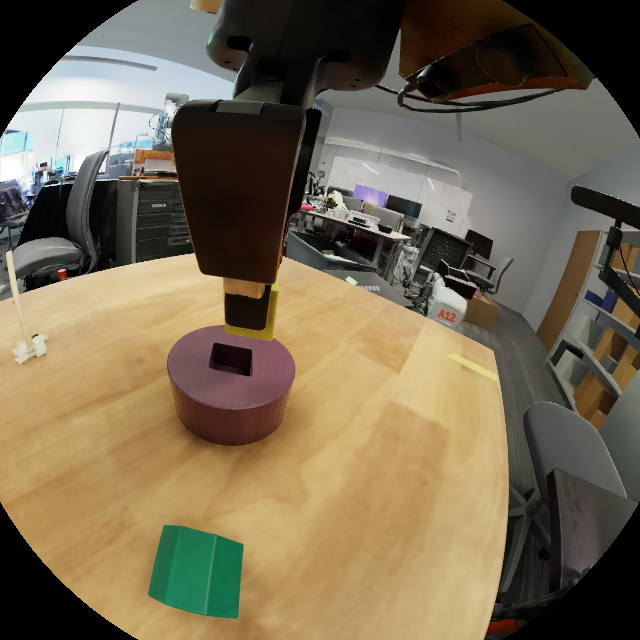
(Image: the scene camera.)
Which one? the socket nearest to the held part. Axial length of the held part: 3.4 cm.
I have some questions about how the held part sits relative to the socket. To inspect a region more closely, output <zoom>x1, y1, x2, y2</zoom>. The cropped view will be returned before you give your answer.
<zoom>170, 250, 320, 400</zoom>
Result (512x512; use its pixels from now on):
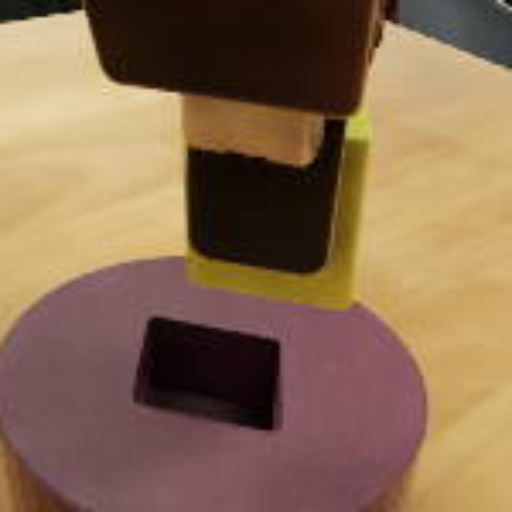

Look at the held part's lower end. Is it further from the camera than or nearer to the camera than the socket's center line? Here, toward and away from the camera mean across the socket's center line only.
nearer

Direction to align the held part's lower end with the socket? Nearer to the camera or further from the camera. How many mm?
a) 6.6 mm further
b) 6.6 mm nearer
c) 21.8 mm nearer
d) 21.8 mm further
a

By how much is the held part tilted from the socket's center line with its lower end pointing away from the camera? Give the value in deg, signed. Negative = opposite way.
10

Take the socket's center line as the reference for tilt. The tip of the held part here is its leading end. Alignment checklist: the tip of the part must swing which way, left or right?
left

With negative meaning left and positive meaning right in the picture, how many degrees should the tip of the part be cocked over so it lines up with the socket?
-3°
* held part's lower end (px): (271, 245)
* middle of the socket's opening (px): (210, 370)
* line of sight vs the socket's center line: 51°
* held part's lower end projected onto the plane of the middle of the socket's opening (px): (256, 394)
